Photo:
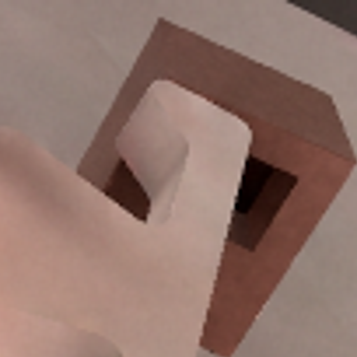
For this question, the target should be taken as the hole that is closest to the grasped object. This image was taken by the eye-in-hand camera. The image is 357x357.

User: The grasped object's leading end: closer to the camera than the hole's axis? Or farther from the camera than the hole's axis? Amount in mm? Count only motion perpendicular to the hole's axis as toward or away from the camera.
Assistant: 12.2 mm closer
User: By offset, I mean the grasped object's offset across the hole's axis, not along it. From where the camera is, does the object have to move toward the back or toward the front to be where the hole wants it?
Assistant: back
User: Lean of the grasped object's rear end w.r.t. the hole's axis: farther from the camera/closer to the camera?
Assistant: Farther
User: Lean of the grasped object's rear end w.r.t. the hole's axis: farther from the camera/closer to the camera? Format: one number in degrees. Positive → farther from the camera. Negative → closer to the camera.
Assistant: 11
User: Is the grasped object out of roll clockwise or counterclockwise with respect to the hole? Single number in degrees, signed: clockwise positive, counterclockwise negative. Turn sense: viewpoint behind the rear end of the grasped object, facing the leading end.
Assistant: 2
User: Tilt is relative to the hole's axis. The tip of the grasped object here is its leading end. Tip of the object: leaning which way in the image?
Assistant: Right
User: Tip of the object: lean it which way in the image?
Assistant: Left
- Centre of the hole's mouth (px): [221, 191]
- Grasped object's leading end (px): [185, 127]
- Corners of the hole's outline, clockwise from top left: [188, 127], [299, 177], [253, 252], [145, 204]
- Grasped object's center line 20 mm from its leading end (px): [155, 226]
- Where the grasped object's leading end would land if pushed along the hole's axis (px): [183, 103]
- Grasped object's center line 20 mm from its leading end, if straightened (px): [192, 189]
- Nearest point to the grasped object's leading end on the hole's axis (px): [225, 218]
